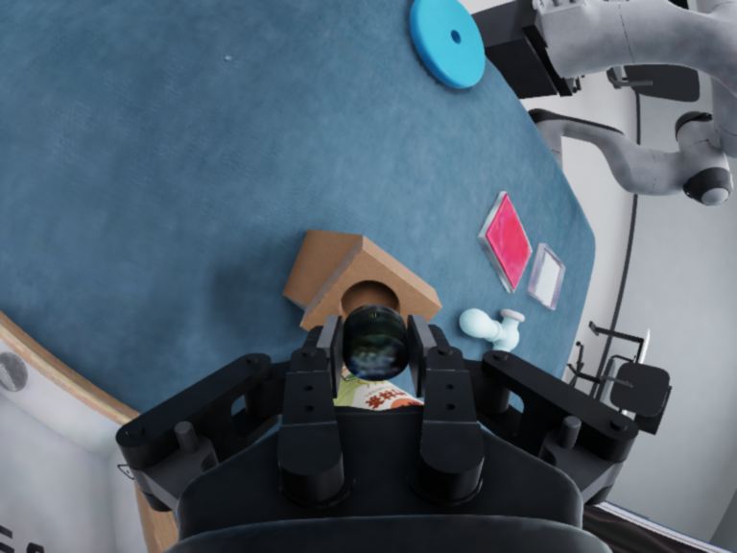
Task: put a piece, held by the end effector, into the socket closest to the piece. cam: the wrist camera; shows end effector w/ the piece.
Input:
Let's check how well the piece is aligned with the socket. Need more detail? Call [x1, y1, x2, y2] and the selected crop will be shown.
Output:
[310, 220, 480, 390]
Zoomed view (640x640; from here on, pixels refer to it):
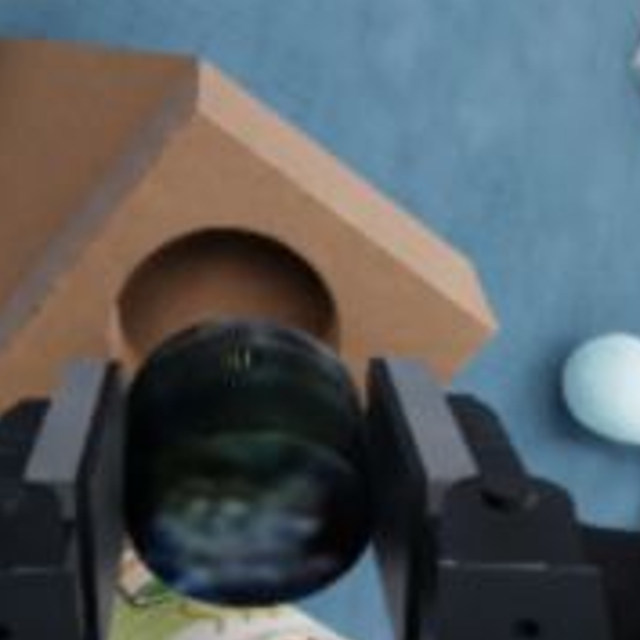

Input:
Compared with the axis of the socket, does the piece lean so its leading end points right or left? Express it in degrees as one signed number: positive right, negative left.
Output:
-1

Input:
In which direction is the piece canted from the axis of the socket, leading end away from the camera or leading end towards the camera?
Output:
towards

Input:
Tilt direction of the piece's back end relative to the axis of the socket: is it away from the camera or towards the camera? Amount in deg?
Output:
away, 12°

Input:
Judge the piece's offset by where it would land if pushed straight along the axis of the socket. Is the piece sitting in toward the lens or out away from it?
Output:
in

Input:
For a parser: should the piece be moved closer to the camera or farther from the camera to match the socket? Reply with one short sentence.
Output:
It should be moved farther from the camera.

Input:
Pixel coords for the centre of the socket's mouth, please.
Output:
[225, 338]

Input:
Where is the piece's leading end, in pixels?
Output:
[243, 410]

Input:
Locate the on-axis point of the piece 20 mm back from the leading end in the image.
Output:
[250, 528]

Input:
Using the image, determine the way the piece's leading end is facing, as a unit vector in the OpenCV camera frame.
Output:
[-0.03, -0.55, 0.83]

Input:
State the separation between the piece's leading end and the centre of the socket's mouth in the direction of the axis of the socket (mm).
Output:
26.9 mm

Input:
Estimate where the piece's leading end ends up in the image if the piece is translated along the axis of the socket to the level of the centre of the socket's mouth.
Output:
[241, 315]
